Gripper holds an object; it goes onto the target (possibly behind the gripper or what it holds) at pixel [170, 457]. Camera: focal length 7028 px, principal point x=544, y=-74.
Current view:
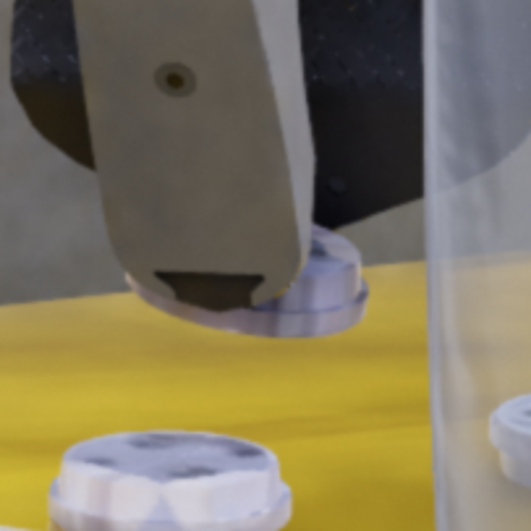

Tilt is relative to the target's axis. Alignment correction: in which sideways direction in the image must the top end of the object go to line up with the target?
Left
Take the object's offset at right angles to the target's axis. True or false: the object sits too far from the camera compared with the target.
True
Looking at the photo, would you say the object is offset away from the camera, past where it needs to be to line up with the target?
Yes
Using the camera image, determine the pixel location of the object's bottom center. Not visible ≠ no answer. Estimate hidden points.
x=244, y=298
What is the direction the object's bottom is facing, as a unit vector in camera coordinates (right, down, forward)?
[-0.17, 0.95, 0.25]
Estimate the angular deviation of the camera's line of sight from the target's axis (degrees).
75
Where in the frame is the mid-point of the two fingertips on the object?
x=245, y=296
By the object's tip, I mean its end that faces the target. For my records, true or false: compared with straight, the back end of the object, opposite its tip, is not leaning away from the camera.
True
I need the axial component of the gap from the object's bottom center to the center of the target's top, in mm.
16
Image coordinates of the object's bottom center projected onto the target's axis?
x=174, y=309
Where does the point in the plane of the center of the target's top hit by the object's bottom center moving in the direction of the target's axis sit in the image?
x=241, y=445
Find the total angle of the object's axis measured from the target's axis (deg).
9
